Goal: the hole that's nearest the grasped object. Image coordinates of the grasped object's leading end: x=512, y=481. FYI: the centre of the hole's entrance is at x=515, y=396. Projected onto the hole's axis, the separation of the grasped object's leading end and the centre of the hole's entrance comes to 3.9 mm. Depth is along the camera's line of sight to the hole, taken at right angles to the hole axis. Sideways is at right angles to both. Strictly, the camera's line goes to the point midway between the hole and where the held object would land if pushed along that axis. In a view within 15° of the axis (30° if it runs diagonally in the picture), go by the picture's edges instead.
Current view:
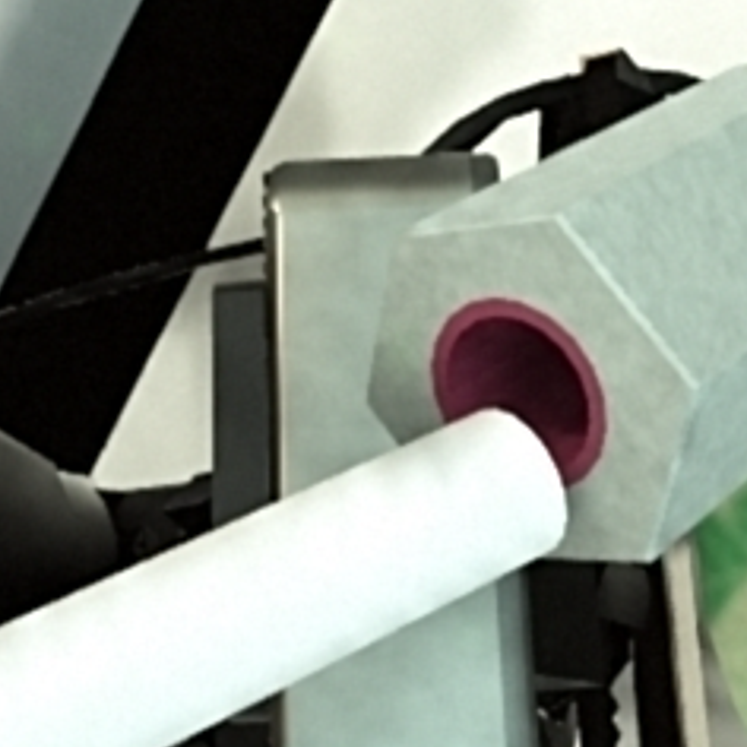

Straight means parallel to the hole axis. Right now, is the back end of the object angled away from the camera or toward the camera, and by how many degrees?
Away from the camera, 12.9 degrees

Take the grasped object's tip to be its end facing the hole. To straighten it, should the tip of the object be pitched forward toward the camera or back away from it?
The tip should be pitched back away from the camera.

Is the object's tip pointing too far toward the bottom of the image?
Yes

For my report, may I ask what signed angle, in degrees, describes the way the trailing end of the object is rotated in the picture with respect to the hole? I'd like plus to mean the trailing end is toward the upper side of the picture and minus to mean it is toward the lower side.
+7.7°
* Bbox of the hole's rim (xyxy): [446, 316, 589, 474]
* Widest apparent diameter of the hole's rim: 172 px
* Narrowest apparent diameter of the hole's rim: 127 px
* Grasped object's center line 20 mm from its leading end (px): x=292, y=587
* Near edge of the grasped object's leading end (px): x=548, y=455
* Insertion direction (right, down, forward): [0.64, -0.31, 0.70]
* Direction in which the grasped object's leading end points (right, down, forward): [0.81, -0.30, 0.50]
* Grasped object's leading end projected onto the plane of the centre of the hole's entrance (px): x=541, y=461
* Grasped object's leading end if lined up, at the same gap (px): x=486, y=415
